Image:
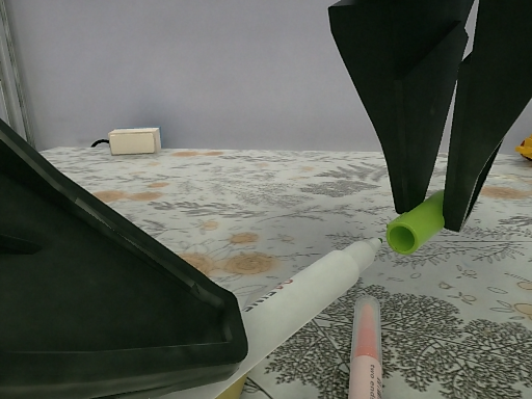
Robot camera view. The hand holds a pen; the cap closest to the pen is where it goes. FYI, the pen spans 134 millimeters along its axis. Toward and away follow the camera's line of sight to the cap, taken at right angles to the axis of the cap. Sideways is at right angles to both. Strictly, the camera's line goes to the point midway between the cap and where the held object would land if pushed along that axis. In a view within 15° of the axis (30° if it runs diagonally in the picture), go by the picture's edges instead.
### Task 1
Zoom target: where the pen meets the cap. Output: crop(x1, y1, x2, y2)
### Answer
crop(330, 180, 450, 300)
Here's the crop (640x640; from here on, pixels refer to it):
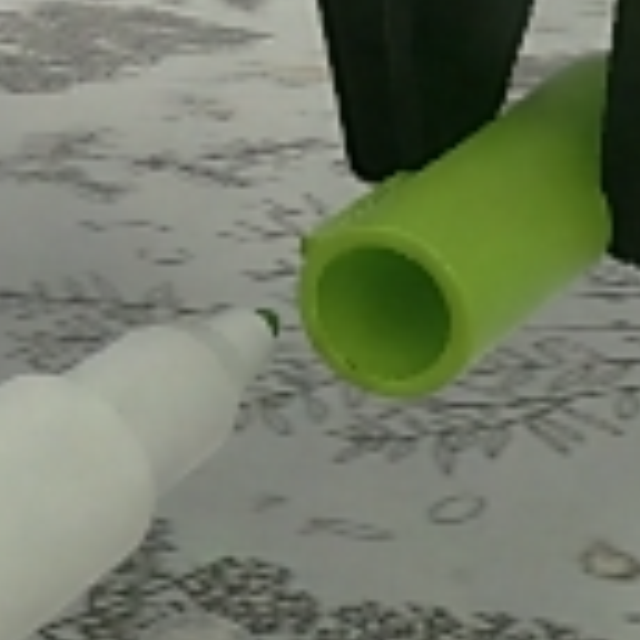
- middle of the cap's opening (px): (381, 312)
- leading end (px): (274, 316)
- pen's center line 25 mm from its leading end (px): (47, 480)
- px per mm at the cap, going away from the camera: 14.6
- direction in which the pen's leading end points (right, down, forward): [0.65, -0.25, 0.72]
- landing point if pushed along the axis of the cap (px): (344, 267)
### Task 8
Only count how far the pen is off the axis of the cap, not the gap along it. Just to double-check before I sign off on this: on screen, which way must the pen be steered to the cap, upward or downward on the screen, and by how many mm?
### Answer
Downward, 3 mm
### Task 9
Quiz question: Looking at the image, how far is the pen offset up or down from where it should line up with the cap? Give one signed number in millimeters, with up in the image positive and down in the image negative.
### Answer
+3 mm
